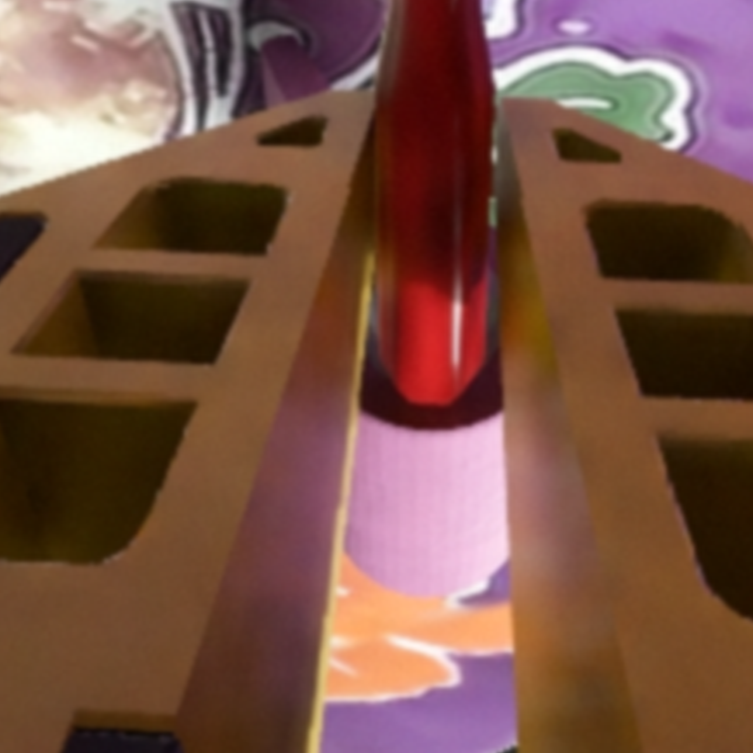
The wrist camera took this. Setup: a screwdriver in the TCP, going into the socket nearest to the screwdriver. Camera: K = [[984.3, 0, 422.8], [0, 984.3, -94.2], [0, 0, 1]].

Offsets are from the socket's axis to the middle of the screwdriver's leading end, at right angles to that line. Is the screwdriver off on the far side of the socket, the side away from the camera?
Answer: No
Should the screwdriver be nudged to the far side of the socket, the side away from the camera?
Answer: Yes
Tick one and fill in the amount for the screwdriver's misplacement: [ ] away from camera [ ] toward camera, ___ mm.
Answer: Toward camera, 9.5 mm
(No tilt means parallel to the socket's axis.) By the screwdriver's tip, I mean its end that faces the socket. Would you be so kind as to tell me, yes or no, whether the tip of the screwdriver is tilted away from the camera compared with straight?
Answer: No
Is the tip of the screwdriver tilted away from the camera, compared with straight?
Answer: No
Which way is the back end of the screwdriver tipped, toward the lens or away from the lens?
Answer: Away from the lens
